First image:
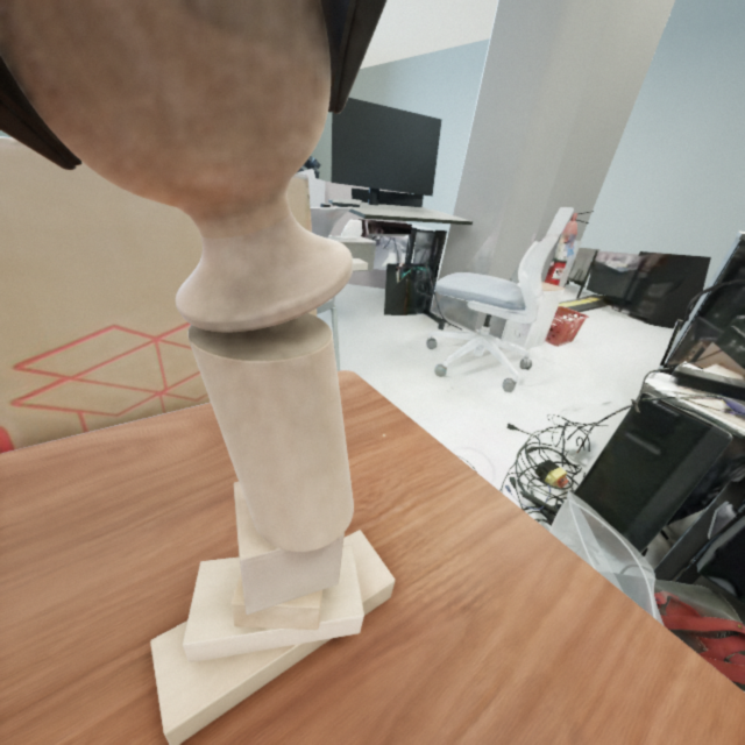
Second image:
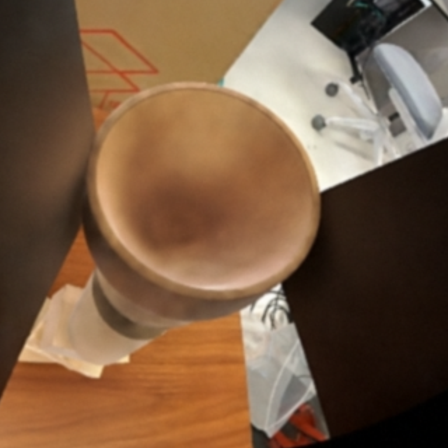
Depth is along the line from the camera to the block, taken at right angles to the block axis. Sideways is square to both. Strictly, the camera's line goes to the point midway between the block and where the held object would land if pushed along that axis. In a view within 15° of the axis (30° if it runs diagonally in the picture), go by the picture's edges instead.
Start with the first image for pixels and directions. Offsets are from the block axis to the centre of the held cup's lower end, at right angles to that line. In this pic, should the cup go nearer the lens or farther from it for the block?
Nearer

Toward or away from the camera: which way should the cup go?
Toward the camera

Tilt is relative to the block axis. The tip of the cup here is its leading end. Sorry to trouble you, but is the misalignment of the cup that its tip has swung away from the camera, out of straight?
Yes

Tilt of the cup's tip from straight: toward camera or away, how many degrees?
Away, 6.6°

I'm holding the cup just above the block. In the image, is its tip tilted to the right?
Yes

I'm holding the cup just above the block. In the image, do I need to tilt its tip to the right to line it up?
No

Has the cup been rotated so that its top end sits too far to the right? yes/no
no

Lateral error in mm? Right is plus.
1.6 mm
